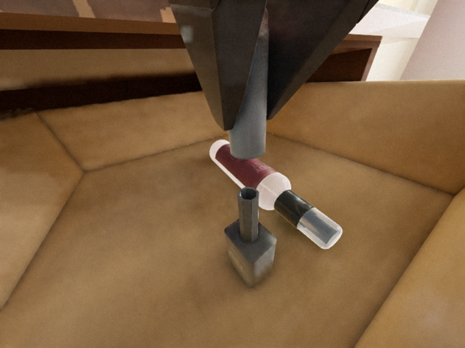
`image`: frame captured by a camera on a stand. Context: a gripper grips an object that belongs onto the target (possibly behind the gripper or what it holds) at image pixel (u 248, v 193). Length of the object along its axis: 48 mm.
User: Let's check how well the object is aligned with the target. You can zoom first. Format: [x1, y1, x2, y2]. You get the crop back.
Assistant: [140, 50, 330, 240]
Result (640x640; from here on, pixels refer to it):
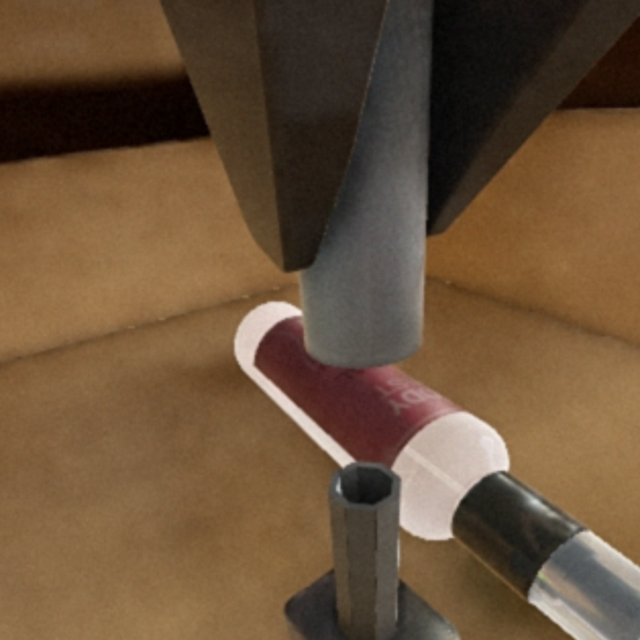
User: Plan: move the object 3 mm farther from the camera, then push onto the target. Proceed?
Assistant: No. That move goes the wrong way. Shift the object 3 mm closer to the camera. Then guide it straight on.
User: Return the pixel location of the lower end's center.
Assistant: (362, 341)
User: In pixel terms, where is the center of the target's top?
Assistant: (364, 484)
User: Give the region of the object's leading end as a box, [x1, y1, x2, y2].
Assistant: [305, 318, 422, 368]
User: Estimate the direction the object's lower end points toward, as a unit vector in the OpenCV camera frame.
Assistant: [0.09, 0.83, 0.55]
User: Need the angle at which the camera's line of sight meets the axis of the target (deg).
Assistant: 47.6
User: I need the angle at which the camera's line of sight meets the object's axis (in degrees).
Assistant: 65.4
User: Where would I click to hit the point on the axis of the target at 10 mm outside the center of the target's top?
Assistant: (363, 438)
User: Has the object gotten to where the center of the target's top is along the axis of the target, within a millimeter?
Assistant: no
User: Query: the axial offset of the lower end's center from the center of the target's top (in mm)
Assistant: 25
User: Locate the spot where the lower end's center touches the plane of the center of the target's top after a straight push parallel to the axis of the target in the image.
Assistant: (365, 472)
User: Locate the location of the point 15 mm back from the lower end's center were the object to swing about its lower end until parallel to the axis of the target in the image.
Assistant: (360, 235)
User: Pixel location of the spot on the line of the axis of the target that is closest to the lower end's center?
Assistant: (361, 351)
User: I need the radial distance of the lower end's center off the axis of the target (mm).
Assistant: 3
